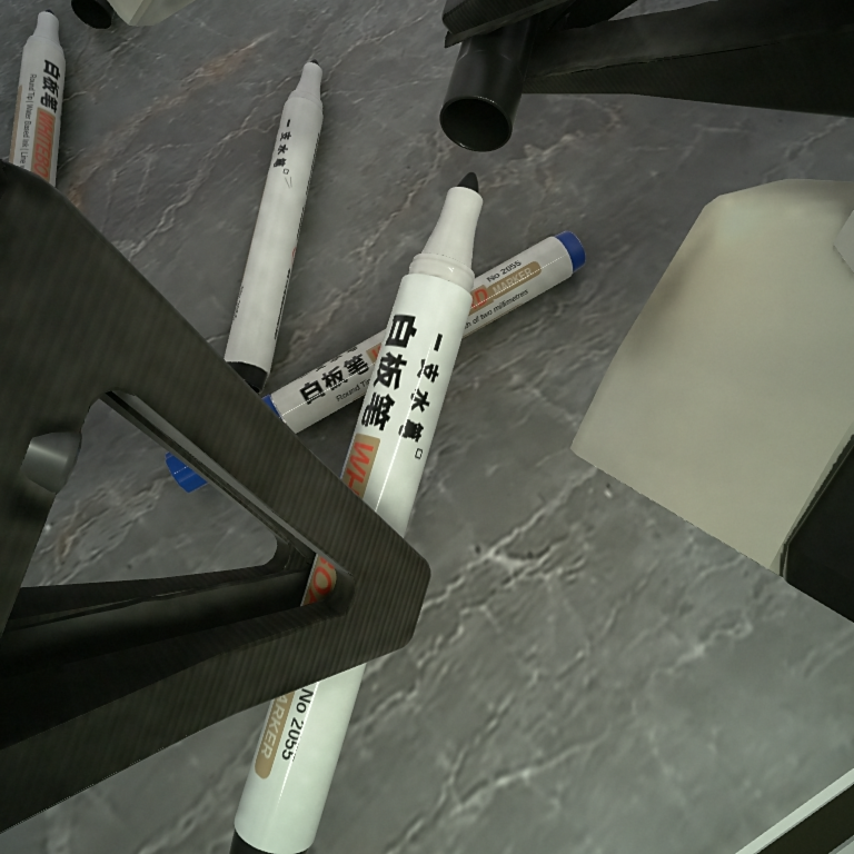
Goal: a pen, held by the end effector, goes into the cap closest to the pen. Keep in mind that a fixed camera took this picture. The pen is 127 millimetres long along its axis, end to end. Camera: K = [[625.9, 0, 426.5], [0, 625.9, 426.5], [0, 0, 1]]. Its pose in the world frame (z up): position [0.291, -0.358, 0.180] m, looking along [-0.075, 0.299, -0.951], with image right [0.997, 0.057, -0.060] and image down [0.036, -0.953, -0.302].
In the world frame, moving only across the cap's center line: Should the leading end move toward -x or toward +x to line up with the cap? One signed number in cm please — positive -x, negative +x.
0.1
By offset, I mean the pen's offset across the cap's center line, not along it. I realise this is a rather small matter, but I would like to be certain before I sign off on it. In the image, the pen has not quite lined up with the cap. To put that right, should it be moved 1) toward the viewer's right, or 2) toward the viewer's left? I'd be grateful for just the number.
2
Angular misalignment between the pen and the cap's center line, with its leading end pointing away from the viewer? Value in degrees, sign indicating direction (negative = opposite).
-9
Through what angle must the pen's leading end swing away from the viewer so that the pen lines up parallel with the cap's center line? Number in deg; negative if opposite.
9
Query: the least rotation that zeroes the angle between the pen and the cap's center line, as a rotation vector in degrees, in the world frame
[-9, 2, 3]
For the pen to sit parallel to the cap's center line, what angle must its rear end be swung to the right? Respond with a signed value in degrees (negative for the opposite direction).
2
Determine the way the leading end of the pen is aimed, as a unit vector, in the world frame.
[0.24, 0.96, 0.17]
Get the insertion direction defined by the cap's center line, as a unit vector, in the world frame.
[0.19, 0.98, 0.02]
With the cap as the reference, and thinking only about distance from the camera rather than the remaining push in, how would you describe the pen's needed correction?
Closer to the camera
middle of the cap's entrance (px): [475, 125]
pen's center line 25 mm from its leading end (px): [435, 296]
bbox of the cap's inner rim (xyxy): [444, 99, 507, 149]
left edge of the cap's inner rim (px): [443, 116]
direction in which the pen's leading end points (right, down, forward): [0.28, -0.95, 0.10]
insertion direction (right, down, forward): [0.24, -0.93, 0.26]
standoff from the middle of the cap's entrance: 0.8 cm
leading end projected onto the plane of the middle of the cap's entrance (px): [482, 136]
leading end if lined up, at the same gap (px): [465, 162]
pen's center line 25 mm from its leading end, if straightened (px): [441, 288]
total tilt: 9 degrees
